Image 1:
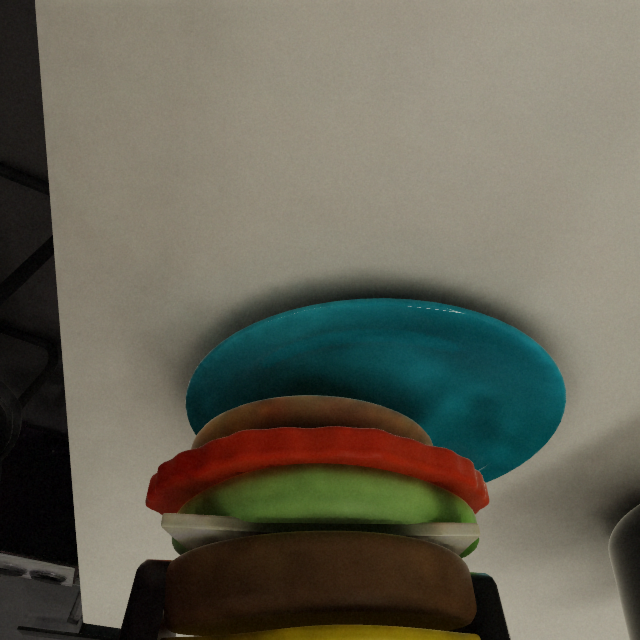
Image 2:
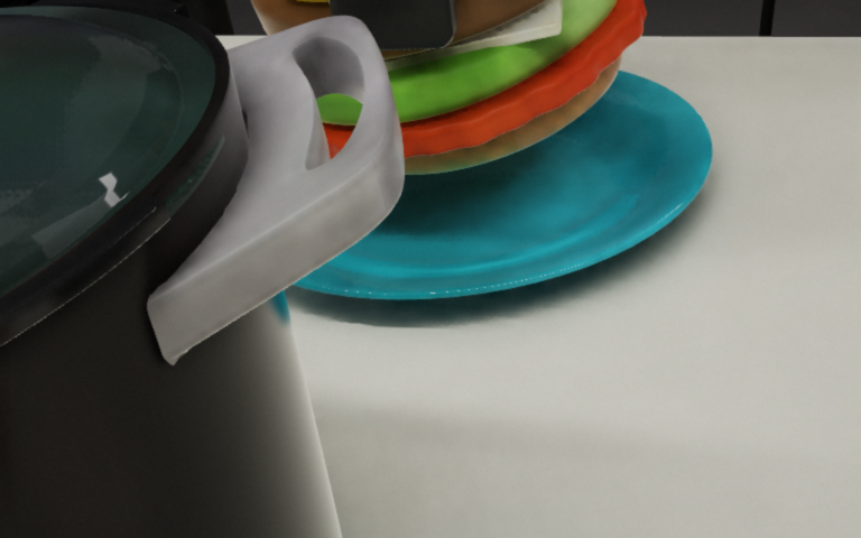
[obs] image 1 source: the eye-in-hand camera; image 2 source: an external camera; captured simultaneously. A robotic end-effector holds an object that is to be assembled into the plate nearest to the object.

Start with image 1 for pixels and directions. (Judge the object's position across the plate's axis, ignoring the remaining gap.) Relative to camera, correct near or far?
Far
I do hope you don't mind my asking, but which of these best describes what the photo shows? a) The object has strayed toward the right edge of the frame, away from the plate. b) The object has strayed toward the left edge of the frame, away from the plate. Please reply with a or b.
b
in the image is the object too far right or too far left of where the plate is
too far left
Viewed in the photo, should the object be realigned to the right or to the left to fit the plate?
Right
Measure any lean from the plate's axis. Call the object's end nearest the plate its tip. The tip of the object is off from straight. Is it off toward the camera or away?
toward
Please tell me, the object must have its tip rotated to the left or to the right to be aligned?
To the right.
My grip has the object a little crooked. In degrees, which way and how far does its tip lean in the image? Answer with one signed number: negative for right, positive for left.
5°
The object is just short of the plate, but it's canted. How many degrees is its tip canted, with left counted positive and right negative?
+5°
